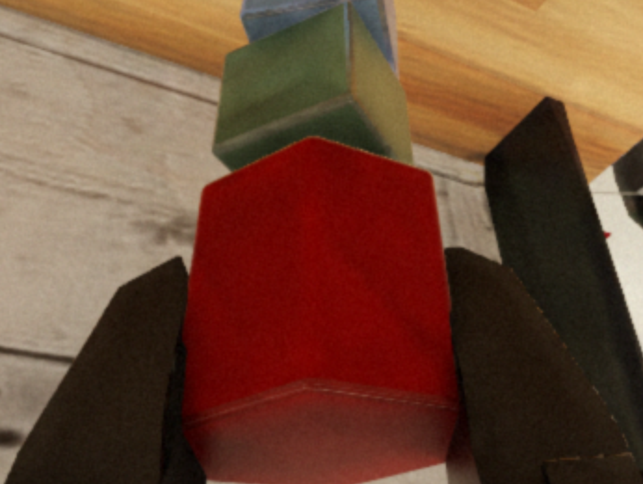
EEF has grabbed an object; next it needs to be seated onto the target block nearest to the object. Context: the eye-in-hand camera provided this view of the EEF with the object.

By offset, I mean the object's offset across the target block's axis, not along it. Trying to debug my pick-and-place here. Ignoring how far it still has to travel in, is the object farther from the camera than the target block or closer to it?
Closer

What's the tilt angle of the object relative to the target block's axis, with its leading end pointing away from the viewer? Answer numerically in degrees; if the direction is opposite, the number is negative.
-1

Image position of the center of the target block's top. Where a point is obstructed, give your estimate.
(318, 173)

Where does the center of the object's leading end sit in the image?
(322, 215)

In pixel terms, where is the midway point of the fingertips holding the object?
(319, 302)

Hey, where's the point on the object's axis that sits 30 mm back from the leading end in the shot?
(329, 382)

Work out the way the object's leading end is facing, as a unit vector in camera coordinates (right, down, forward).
[-0.07, -0.76, 0.65]

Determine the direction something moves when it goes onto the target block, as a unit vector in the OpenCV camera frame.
[-0.06, -0.75, 0.66]

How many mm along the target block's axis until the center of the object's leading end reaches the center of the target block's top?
12.3 mm

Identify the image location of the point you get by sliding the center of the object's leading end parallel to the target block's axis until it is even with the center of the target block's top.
(320, 163)

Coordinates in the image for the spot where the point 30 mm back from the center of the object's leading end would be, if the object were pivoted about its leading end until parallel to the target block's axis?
(327, 380)

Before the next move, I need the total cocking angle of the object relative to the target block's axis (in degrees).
1°
